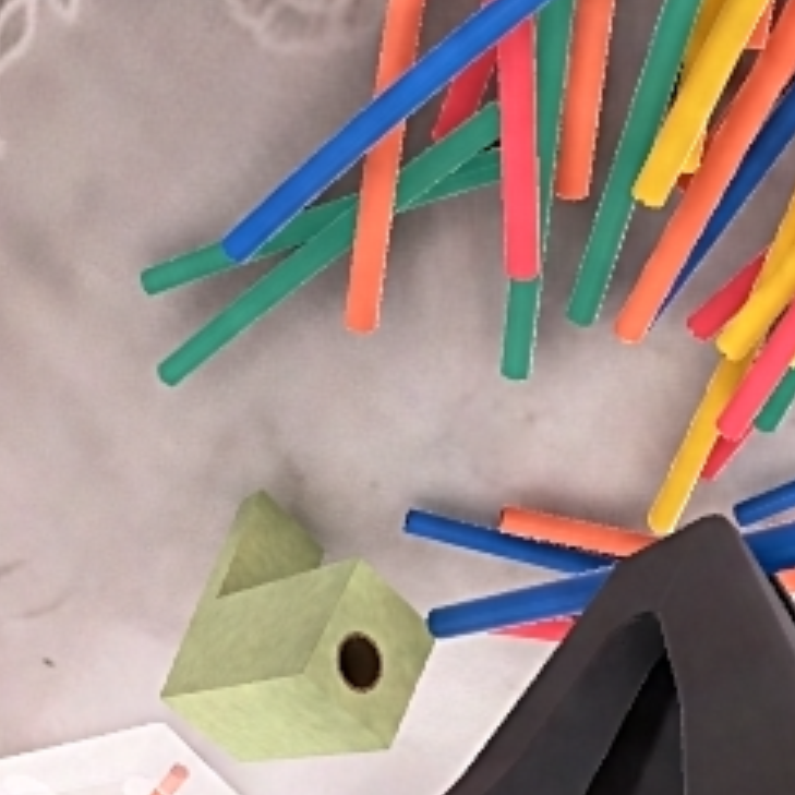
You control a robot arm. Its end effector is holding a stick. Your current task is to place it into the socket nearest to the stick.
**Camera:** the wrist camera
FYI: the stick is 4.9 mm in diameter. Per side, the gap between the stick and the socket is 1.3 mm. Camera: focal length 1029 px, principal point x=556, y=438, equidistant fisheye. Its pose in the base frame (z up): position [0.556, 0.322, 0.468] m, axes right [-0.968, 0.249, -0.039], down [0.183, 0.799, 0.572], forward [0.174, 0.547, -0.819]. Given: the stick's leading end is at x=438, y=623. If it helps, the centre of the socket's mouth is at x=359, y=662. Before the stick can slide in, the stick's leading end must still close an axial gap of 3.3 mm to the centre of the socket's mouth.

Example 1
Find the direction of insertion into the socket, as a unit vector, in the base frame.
[0.90, 0.33, -0.28]

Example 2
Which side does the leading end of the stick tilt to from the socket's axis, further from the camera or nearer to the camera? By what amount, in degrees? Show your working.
Leading end at x=438, y=623
50 mm back along its center line: x=690, y=568
If it were straight, that would be at x=738, y=552
The difference has a component of 41.5 px nearer to the camera
At about 4.08 px/mm, that's 41.5 / 4.08 = 10.2 mm
Its back end leans asin(10.2 / 50) = 12° that way, so its leading end points further from the camera
Answer: Further, 12°

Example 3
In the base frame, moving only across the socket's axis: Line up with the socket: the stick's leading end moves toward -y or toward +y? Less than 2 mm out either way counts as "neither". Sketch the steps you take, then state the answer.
Move toward the bottom of the picture ≈ 3.1 mm, along [-0.06, 0.74, 0.67]
Move further from the camera ≈ -13.8 mm, along [-0.43, 0.59, -0.68]
y: 3.1 × 0.74 + -13.8 × 0.59 = -5.8 mm
Answer: -y

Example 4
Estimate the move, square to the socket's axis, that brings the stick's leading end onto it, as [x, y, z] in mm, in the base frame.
[5.7, -5.8, 11.5]

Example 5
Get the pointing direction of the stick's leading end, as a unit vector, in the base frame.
[0.80, 0.44, -0.42]

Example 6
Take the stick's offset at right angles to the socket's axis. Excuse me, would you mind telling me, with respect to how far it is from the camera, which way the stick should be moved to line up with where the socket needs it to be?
Nearer the camera

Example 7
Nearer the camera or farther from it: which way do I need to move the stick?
Nearer the camera.

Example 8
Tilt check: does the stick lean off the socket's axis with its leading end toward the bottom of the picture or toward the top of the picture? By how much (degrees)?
Up, 1°
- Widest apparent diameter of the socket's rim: 53 px
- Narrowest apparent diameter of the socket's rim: 40 px
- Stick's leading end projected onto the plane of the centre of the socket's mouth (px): x=422, y=627
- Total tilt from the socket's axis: 12°
